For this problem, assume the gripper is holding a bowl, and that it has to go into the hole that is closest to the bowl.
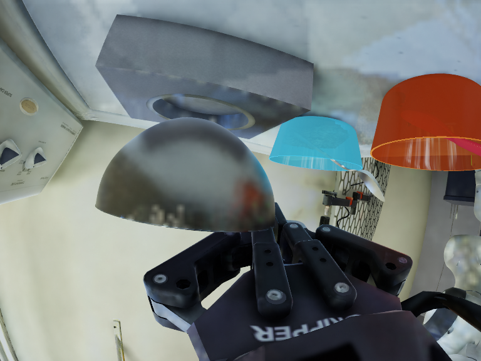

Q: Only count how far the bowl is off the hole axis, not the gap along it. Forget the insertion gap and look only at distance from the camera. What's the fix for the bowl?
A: Move it away from the camera.
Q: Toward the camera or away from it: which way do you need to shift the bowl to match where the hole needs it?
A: Away
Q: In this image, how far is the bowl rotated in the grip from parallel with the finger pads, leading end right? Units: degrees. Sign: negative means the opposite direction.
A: 7
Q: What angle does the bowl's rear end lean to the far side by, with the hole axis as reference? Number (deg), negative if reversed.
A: -3
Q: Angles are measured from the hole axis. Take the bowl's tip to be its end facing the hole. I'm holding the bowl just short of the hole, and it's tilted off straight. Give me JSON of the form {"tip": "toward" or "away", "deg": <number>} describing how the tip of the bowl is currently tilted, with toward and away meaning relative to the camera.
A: {"tip": "away", "deg": 3}
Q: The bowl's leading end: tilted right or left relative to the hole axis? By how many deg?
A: 1 degree left
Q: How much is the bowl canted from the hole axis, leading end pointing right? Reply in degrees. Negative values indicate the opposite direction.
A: -1
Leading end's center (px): [197, 125]
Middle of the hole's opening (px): [200, 115]
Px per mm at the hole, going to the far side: 0.3
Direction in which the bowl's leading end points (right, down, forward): [0.13, -0.99, 0.07]
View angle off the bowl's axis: 74 degrees
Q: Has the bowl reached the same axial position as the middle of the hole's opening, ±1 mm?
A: No
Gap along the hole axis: 14.6 mm
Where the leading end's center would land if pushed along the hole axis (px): [201, 106]
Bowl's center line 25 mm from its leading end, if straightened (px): [191, 159]
